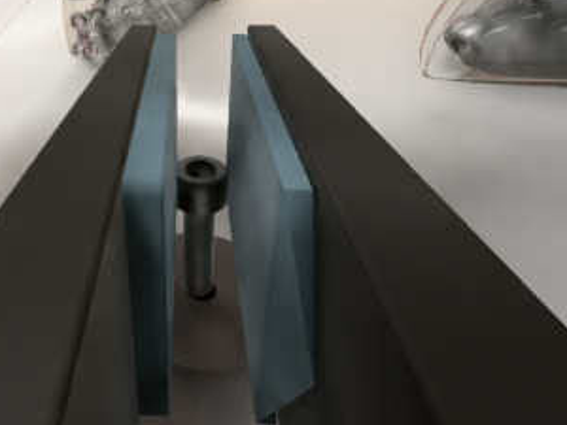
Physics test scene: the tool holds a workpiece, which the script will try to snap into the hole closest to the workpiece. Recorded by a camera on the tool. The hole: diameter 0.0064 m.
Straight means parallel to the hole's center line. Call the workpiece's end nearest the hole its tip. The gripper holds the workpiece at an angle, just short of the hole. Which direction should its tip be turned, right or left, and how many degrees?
Left, 4 degrees
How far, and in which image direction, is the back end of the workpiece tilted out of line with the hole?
4° to the left
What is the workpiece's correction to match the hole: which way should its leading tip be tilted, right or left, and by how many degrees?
Left, 4 degrees
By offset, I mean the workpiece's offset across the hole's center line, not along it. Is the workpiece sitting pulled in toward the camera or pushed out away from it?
Pulled in toward the camera, 2.2 mm.
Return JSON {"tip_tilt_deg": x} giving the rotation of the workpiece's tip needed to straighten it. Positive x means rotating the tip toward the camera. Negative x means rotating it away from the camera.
{"tip_tilt_deg": 5}
